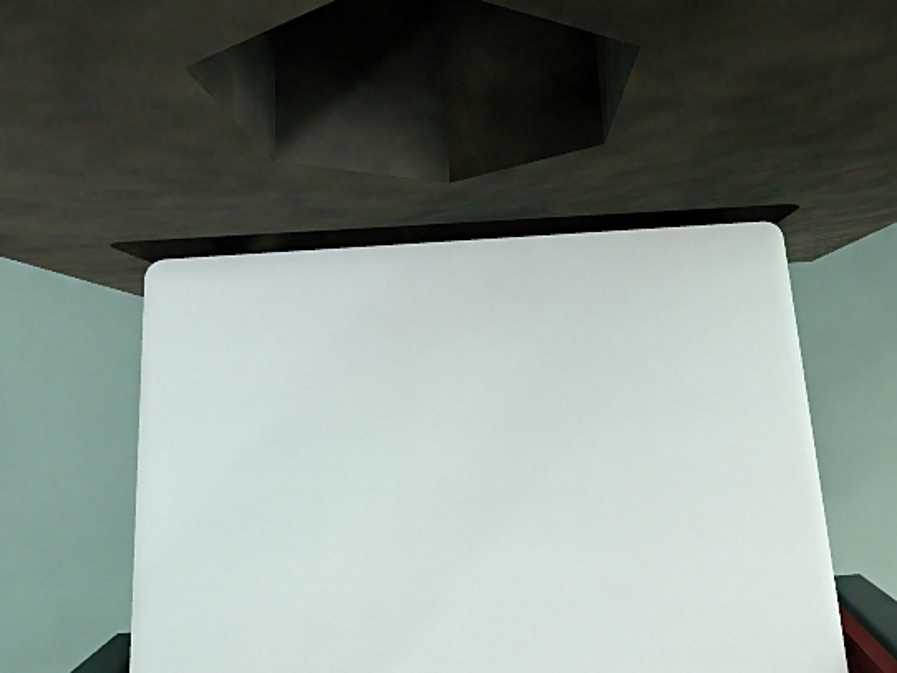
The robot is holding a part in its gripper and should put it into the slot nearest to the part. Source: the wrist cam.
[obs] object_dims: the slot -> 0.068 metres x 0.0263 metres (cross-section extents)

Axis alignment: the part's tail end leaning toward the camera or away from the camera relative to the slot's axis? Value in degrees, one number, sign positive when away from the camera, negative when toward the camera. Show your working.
If it were straight, the part would be seen about 78° from end-on
It's seen about 78° from end-on
Its tail end leans 78 - 78 = 0°
So: 0
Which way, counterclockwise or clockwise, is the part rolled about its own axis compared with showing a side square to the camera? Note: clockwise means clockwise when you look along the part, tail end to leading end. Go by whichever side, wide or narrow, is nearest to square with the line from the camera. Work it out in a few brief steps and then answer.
Across its leading end, its midline runs from [194, 279] to [745, 244]
Square to the camera, that would run from [189, 277] to [741, 246]
So it's rolled about 2° counterclockwise
So: counterclockwise
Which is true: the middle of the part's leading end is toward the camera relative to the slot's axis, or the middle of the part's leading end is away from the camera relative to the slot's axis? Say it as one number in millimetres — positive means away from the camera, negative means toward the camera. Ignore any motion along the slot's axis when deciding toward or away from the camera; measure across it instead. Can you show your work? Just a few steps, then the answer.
Leading end at [474, 261], slot at [468, 252]
Gap along the axis ≈ 0.5 mm
Pushed straight in, it lands at [474, 257]
Its miss has a component of 5.5 px away from the camera
Scale that way ≈ 1.84 px/mm
Offset = 5.5 / 1.84 = 3.0 mm
So: +3.0
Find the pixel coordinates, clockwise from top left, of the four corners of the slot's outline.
[100, 243], [807, 202], [723, 258], [218, 288]
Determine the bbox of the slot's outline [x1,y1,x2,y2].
[100, 202, 807, 288]
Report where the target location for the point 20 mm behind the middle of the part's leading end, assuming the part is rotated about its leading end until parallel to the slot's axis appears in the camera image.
[483, 432]
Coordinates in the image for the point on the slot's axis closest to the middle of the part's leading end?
[468, 256]
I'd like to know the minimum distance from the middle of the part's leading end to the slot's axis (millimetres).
3.0
